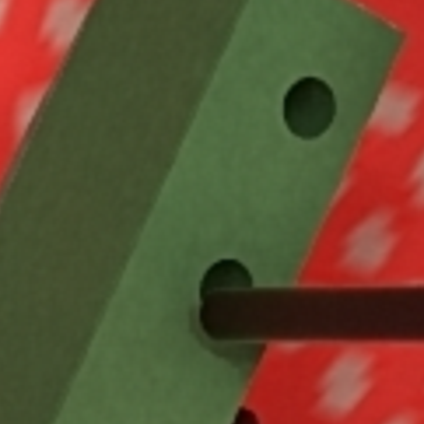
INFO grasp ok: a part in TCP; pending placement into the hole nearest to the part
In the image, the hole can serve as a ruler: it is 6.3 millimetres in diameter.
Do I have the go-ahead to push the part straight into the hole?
No. Swing the part's rear end 7° down in the image, pivoting on its leading end. Move the part 2.5 mm up in the image and 1.9 mm away from the camera. Then slide it straight in.
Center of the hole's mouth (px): (226, 290)
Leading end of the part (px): (221, 314)
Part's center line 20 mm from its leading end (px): (337, 314)
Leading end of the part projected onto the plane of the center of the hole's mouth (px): (205, 311)
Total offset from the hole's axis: 3.1 mm
